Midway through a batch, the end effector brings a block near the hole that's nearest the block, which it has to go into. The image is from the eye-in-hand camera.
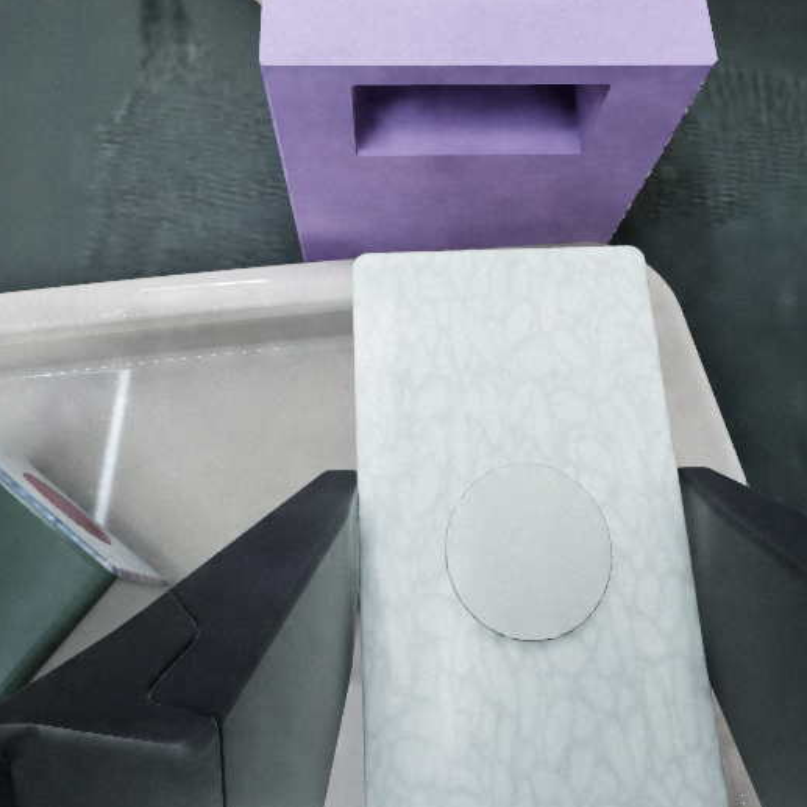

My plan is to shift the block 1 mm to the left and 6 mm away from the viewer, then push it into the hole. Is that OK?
Yes. It's already straight, so go ahead.
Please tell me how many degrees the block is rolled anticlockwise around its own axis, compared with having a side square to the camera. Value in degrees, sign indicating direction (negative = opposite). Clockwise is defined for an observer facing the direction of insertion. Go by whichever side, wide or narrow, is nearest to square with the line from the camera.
-9
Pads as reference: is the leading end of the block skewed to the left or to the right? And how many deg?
left, 3 deg
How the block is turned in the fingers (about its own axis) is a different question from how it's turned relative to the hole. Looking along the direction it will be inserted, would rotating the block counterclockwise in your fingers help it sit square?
Yes
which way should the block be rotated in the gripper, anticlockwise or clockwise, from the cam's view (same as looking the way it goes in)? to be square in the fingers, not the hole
anticlockwise
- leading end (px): [489, 275]
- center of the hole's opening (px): [475, 122]
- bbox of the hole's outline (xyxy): [351, 84, 611, 155]
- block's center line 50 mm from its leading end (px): [524, 695]
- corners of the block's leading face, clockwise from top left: [352, 250], [643, 243], [603, 296], [354, 303]
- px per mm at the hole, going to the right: 6.5
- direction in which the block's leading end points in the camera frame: [-0.05, -0.92, 0.40]
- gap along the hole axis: 27 mm
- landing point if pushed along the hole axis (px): [478, 100]
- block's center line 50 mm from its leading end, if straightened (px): [517, 696]
